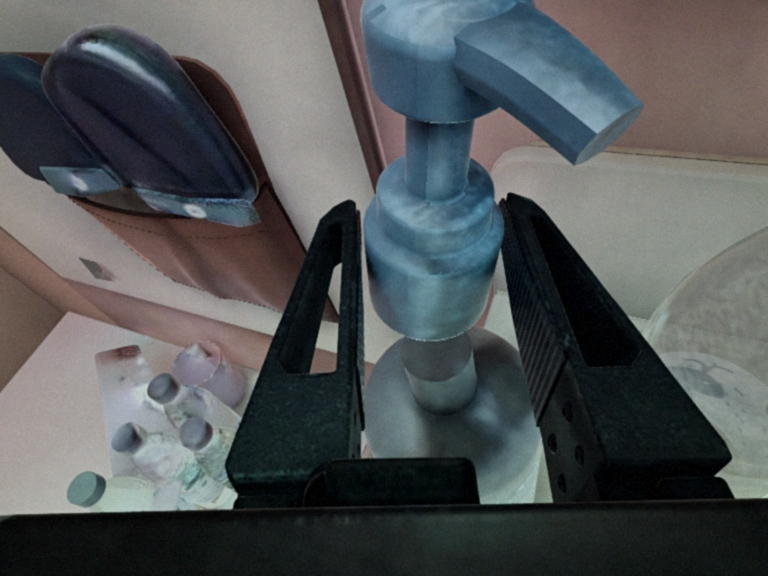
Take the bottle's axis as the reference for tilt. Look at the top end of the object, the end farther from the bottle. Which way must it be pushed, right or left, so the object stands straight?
Left

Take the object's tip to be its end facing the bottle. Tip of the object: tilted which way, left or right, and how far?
10° to the left

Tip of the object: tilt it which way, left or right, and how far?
10° to the right

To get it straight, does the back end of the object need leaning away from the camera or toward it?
Away from the camera

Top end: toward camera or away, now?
toward

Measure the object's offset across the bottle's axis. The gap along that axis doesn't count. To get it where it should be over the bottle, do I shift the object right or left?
left

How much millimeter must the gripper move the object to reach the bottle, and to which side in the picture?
1.9 mm to the left

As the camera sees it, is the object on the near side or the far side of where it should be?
the near side

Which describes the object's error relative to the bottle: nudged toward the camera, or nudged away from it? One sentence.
It's nudged toward the camera.

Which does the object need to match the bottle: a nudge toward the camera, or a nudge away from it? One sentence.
It needs a nudge away from the camera.
